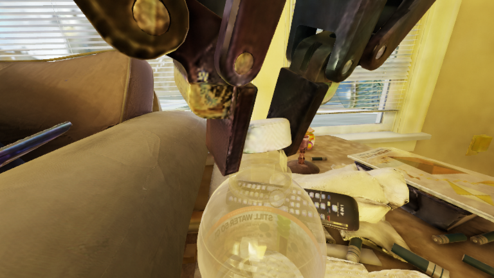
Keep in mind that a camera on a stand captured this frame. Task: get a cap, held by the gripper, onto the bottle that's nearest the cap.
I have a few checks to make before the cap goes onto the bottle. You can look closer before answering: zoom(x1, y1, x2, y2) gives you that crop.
zoom(180, 90, 290, 200)
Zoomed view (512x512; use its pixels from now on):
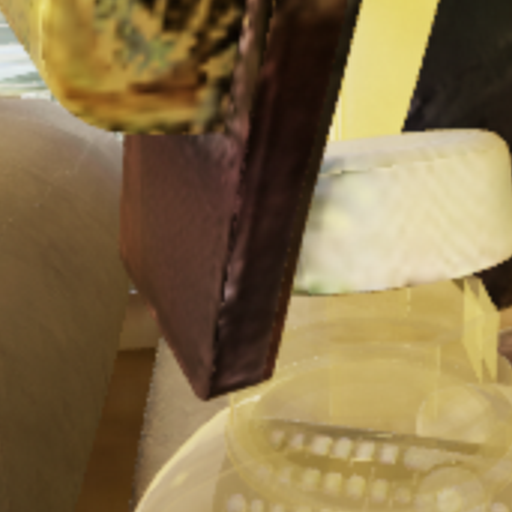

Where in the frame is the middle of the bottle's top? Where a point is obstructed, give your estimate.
x=374, y=297

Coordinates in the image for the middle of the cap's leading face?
x=366, y=257

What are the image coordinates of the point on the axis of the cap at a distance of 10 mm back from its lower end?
x=355, y=155

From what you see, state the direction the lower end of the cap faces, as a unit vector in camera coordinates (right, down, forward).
[0.12, 0.98, 0.16]

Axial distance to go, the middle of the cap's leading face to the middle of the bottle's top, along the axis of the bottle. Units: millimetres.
3.6 mm

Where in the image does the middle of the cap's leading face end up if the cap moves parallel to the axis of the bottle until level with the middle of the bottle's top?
x=366, y=291

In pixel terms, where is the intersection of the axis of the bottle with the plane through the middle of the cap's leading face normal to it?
x=374, y=262

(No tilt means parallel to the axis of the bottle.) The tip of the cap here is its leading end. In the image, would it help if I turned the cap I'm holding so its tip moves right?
No

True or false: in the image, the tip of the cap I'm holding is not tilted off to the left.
True

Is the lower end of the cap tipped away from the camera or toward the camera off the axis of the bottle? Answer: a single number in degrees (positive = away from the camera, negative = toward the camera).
-9

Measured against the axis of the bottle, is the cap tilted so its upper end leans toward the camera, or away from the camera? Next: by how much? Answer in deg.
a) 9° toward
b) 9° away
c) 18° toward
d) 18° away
b

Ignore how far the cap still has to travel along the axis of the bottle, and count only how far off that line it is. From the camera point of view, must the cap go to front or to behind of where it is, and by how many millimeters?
To front, 1.5 mm

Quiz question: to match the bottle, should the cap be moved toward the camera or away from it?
Toward it

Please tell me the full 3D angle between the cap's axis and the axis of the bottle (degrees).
11
